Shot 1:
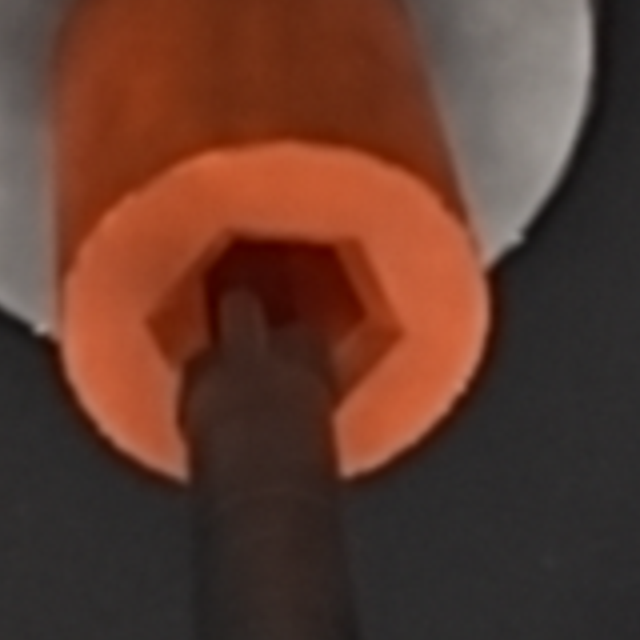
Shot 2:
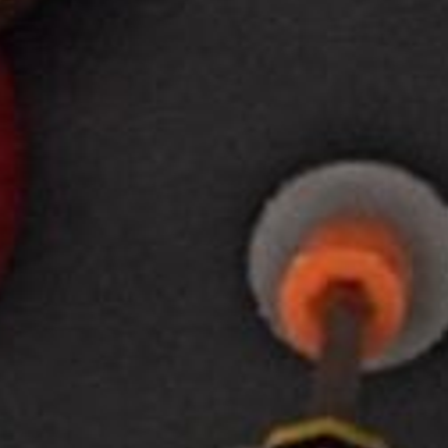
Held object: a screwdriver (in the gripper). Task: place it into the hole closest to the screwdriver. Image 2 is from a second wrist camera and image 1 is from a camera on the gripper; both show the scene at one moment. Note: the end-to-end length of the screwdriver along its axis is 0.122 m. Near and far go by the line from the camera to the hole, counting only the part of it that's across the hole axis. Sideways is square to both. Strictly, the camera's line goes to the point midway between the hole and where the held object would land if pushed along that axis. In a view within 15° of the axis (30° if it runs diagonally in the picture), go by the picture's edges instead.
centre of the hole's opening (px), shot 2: (340, 306)
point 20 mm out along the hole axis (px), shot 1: (307, 527)
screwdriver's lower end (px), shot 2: (346, 308)
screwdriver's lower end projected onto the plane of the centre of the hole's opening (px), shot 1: (251, 329)
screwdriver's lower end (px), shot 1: (254, 347)

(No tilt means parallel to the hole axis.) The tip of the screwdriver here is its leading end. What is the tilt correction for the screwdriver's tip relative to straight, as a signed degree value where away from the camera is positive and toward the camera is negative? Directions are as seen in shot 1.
-10°

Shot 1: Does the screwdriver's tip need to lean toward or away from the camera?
It needs to lean toward the camera.
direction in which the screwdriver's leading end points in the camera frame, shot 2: [0.14, -0.23, 0.96]
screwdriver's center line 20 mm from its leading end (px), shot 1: (266, 503)

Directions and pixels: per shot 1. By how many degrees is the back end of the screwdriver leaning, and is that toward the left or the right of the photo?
2°, toward the left.

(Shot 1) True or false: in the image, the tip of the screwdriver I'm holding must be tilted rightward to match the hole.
False
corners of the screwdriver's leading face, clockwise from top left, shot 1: (233, 274), (334, 327), (274, 418), (173, 366)
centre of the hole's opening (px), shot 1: (275, 327)
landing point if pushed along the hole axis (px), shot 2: (347, 305)
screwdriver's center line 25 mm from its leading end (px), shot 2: (339, 364)
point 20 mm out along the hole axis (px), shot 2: (328, 334)

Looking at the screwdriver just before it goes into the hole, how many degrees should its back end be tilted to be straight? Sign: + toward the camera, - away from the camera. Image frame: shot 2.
+8°

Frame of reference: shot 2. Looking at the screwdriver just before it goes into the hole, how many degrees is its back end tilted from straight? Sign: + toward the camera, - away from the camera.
-8°
